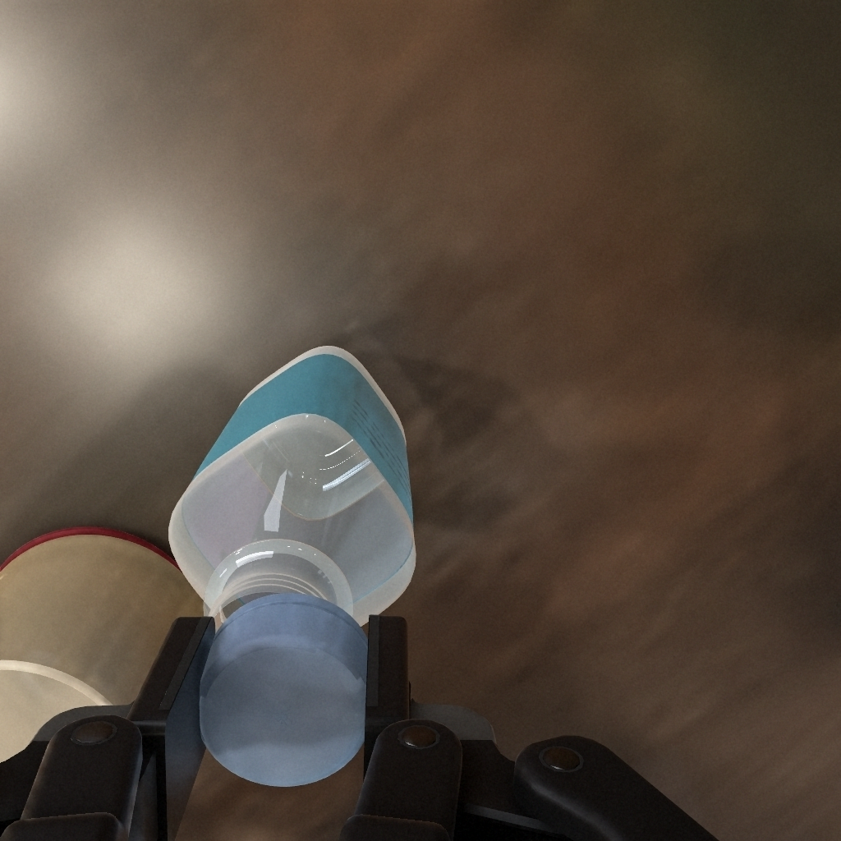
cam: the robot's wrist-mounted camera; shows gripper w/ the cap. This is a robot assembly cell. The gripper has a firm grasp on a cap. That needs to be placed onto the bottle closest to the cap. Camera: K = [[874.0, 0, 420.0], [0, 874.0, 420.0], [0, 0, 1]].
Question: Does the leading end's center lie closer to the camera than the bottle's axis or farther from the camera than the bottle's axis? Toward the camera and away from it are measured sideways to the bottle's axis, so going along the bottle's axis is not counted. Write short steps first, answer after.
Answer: Leading end at (291, 665), bottle at (269, 648)
Gap along the axis ≈ 9.5 mm
Pushed straight on, it lands at (296, 639)
Its miss has a component of 13.5 px closer to the camera
Scale that way ≈ 4.5 px/mm
Offset = 13.5 / 4.5 = 3.0 mm
So: Closer

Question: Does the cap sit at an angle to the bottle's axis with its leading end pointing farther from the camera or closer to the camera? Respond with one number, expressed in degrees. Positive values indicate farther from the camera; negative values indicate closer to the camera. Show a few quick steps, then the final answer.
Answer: If it were straight, the cap would be seen about 32° from end-on
It's seen about 33° from end-on
Its tail end leans 33 - 32 = 1° farther from the camera, so its leading end points closer to the camera
So: -1

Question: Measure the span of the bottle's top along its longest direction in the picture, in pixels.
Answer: 136 px

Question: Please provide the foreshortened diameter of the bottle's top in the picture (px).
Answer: 118 px

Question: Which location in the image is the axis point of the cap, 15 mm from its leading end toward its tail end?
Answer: (283, 714)

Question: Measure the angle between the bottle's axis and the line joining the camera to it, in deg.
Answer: 31°

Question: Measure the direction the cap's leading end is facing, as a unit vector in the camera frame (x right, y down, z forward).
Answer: [-0.05, -0.29, 0.96]

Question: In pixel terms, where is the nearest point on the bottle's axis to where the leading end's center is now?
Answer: (262, 674)

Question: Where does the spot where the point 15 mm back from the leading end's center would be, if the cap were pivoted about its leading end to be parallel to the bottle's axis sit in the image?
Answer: (282, 713)

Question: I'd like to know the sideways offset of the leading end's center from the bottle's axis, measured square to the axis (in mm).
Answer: 5.7 mm
